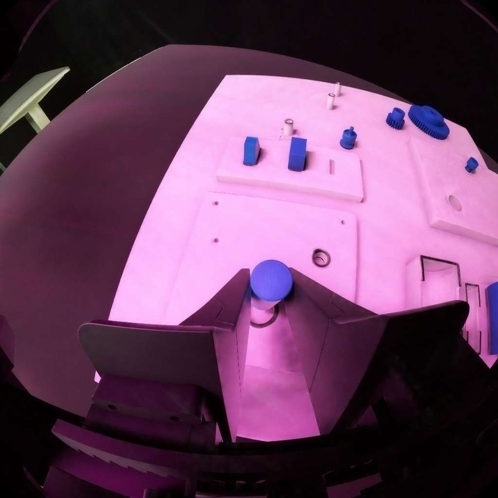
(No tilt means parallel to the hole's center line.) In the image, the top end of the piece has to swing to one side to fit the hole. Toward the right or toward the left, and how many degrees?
Toward the left, 4.2°
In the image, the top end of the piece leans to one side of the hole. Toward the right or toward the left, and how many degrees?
Toward the right, 4.2°
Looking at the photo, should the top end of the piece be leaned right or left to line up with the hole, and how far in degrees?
Left, 4.2°
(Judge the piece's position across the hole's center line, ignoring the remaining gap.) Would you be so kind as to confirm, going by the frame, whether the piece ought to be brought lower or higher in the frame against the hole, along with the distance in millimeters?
Lower, 7.0 mm
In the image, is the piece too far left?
No
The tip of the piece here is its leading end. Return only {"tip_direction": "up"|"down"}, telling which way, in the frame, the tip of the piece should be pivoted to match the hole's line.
{"tip_direction": "down"}
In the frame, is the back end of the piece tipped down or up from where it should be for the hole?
down
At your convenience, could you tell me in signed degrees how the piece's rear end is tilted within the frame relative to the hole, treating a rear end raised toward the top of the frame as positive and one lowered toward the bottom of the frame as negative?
-5.1°
